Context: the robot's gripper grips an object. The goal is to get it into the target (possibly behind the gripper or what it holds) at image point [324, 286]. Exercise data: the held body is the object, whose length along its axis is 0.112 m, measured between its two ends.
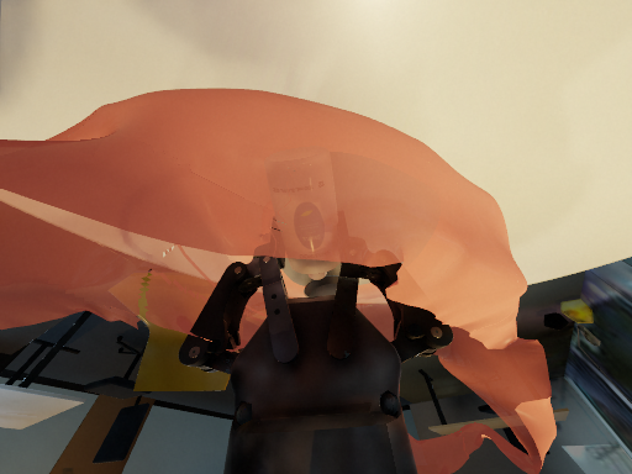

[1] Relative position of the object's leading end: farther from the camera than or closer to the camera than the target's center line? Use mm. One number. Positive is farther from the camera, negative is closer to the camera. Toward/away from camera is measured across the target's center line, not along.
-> -1.9

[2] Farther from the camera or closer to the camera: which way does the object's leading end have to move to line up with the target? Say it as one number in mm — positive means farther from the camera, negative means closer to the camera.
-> +1.9

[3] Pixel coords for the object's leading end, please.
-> (317, 272)

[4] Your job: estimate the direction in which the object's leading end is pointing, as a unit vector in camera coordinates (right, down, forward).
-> [0.13, 0.77, 0.63]

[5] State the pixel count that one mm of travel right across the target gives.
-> 1.0

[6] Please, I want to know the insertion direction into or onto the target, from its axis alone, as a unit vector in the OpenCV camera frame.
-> [0.27, 0.73, 0.62]

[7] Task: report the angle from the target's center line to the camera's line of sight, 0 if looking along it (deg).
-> 38

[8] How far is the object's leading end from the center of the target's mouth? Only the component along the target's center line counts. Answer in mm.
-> 26.2 mm

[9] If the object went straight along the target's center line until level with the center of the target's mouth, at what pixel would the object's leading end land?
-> (324, 288)

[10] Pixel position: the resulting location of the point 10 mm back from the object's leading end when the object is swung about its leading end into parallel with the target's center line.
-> (314, 265)

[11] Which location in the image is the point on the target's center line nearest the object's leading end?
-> (317, 270)
